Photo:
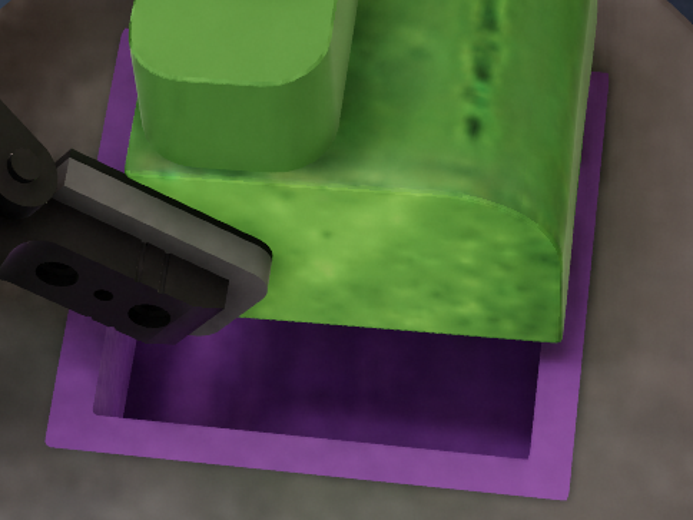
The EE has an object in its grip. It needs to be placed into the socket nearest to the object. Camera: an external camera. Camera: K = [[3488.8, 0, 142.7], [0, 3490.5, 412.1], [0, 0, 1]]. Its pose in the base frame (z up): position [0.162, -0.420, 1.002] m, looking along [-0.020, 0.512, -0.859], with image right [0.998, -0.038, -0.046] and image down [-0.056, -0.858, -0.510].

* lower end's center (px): [378, 159]
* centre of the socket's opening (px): [334, 253]
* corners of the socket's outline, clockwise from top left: [154, 62], [567, 101], [529, 460], [90, 414]
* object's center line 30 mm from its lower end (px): [370, 43]
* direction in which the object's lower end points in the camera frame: [0.10, 0.52, 0.85]
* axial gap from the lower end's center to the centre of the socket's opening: 5.0 mm
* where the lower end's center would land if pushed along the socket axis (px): [377, 178]
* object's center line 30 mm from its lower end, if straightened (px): [380, 45]
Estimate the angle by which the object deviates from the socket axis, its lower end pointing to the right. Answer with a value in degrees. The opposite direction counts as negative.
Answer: 3.0
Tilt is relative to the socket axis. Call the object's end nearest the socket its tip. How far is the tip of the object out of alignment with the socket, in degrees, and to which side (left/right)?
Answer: 3.0 degrees, right
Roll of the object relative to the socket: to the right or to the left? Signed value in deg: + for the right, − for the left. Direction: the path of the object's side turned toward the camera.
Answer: -0.3
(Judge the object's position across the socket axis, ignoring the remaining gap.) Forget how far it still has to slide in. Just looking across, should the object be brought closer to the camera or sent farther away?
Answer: closer
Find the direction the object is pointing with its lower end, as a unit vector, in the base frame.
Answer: [0.05, -0.02, -1.00]
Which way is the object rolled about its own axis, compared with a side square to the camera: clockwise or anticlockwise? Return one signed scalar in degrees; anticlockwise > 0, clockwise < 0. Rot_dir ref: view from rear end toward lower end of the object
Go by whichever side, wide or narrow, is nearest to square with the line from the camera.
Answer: -10.0
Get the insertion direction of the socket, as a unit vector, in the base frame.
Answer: [0.00, 0.00, -1.00]
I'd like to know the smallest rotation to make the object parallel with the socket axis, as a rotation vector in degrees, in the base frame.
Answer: [1, 3, 0]
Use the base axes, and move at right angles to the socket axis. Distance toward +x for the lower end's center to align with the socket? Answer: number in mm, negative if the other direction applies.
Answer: -7.8
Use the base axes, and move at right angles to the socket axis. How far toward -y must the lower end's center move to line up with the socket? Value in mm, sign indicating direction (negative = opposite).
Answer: 13.9
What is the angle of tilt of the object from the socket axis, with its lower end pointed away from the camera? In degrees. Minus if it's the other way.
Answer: -0.9
